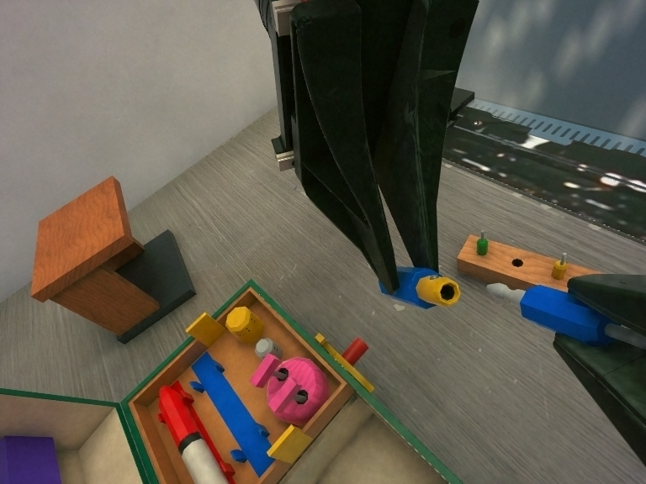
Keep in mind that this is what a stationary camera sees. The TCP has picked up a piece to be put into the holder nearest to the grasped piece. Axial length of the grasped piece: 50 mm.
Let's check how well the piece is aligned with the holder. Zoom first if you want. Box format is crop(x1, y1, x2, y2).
crop(310, 170, 570, 430)
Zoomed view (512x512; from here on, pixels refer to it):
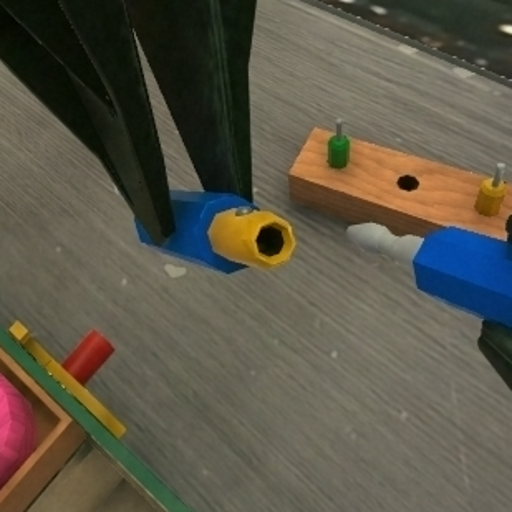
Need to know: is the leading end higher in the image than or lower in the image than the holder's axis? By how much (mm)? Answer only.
Higher, 4.4 mm
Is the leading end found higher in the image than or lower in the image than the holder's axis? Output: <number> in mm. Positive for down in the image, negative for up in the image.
-4.4
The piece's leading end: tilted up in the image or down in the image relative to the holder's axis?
Up
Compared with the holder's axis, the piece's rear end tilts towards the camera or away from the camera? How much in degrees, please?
Away, 3°
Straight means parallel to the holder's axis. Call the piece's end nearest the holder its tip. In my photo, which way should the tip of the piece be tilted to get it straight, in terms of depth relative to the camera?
Away from the camera
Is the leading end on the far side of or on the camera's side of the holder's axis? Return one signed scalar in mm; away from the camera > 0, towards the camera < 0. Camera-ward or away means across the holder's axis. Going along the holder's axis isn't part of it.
-8.3
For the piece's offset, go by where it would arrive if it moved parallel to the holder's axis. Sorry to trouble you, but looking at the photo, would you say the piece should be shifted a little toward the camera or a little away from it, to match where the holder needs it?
away
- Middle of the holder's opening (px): [273, 242]
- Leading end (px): [350, 230]
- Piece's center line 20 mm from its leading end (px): [462, 269]
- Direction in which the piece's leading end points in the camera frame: [-0.22, -0.11, 0.97]
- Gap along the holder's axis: 33.2 mm
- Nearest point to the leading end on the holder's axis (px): [393, 267]
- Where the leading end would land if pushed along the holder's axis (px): [239, 213]
